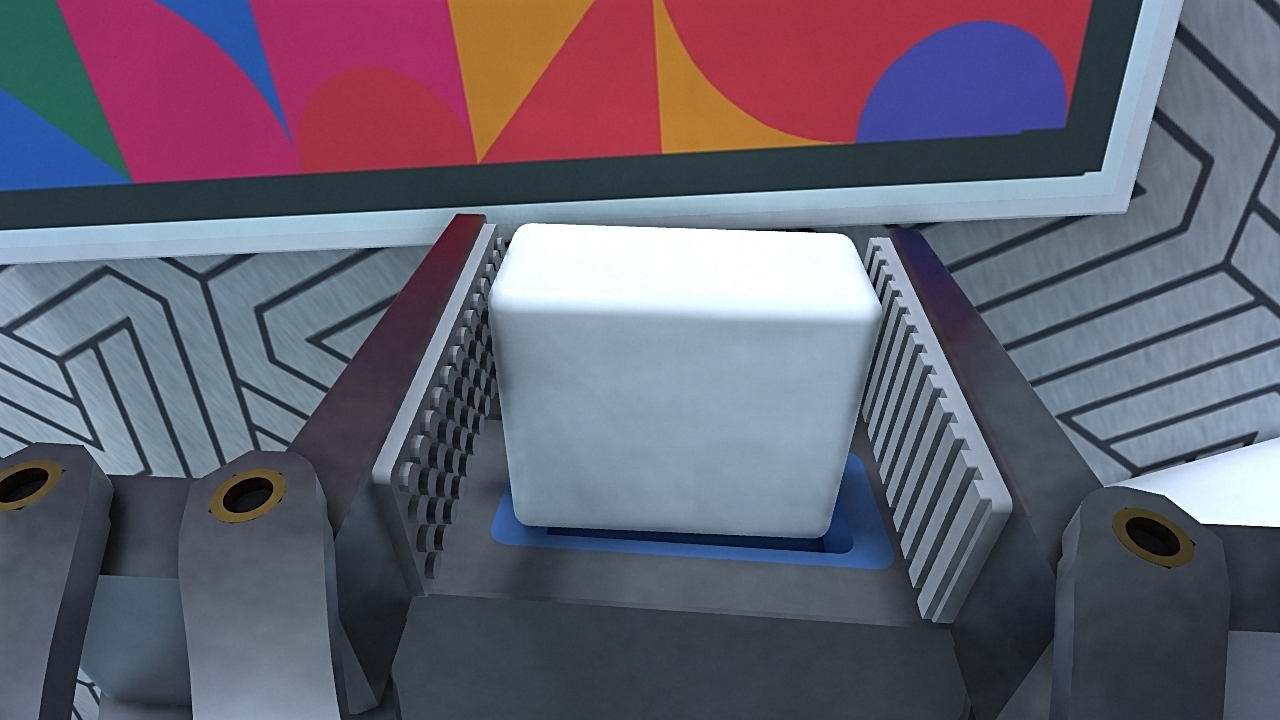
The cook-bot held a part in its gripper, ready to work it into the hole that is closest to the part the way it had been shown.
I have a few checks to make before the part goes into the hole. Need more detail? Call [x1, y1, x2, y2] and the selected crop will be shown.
[330, 60, 990, 720]
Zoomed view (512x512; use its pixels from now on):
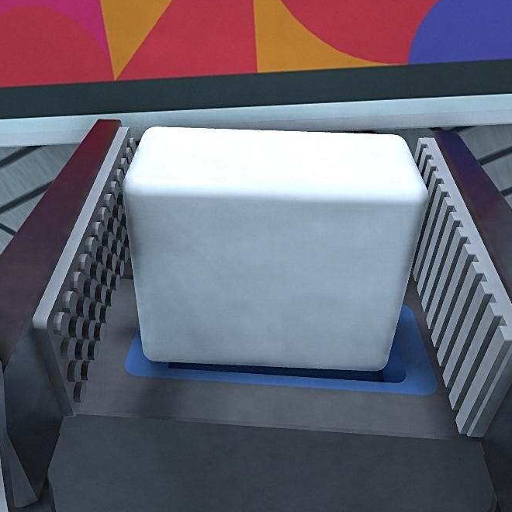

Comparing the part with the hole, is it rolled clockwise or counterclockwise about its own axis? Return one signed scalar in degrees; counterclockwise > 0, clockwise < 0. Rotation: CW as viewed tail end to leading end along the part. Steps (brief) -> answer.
Across its leading end, its midline runs from (153, 326) to (376, 336)
Matched to the hole, that would run from (153, 325) to (377, 338)
So it's rolled about 1° counterclockwise
Answer: 1

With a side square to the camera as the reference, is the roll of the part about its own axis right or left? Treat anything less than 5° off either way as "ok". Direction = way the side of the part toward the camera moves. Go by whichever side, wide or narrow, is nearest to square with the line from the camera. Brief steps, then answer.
Across its leading end, its midline runs from (153, 326) to (376, 336)
Square to the camera, that would run from (153, 324) to (377, 339)
So it's rolled about 2° right
Answer: ok

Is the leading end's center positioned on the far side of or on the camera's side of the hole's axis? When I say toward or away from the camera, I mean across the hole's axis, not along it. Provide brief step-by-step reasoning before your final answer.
Leading end at (264, 331), hole at (279, 335)
Gap along the axis ≈ 2.8 mm
Pushed straight in, it lands at (263, 340)
Its miss has a component of 6.1 px towards the camera
Scale that way ≈ 2.53 px/mm
Offset = 6.1 / 2.53 = 2.4 mm
Answer: camera's side

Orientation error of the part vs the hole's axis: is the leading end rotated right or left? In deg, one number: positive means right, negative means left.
0

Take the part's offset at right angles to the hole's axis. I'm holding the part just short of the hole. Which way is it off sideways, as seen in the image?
Left.

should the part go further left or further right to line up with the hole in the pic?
further right

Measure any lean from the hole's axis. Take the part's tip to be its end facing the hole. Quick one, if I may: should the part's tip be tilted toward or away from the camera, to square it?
Toward

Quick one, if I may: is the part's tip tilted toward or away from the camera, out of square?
Away

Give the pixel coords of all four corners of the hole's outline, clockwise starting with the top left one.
(172, 295), (387, 308), (409, 384), (151, 367)

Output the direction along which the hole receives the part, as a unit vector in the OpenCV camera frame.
[-0.03, 0.87, 0.49]

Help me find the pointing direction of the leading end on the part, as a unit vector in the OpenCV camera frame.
[-0.02, 0.81, 0.58]
